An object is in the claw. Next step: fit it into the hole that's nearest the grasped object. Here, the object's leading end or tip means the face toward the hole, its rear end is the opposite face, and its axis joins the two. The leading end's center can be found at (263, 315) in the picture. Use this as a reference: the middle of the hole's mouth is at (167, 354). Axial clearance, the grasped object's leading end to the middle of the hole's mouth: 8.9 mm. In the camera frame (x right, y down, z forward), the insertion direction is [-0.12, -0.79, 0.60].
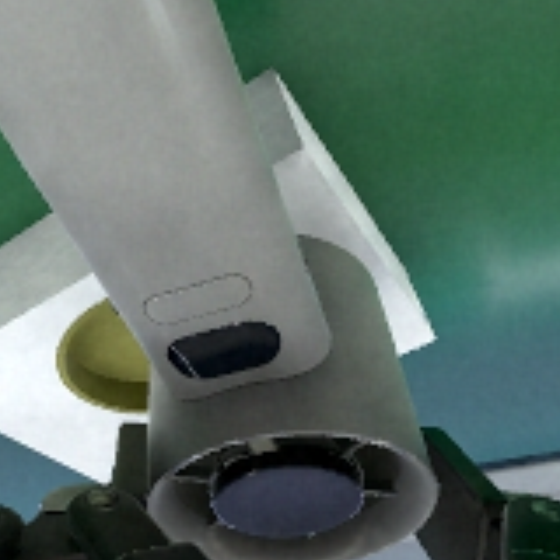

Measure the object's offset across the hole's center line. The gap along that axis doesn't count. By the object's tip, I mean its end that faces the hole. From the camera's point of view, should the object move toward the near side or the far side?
Toward the far side.
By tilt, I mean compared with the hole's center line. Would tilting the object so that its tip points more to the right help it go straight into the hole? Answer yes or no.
no
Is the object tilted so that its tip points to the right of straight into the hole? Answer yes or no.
yes
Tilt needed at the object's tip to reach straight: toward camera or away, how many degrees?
Toward, 5°
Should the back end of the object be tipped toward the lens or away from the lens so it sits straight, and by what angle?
Away from the lens, 5°
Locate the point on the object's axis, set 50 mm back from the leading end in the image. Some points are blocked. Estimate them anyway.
(286, 495)
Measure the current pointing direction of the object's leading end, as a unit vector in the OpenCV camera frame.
[0.02, -0.76, 0.65]
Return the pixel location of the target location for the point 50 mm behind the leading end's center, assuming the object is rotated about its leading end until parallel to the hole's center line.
(316, 500)
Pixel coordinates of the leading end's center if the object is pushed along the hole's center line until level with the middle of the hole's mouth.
(255, 288)
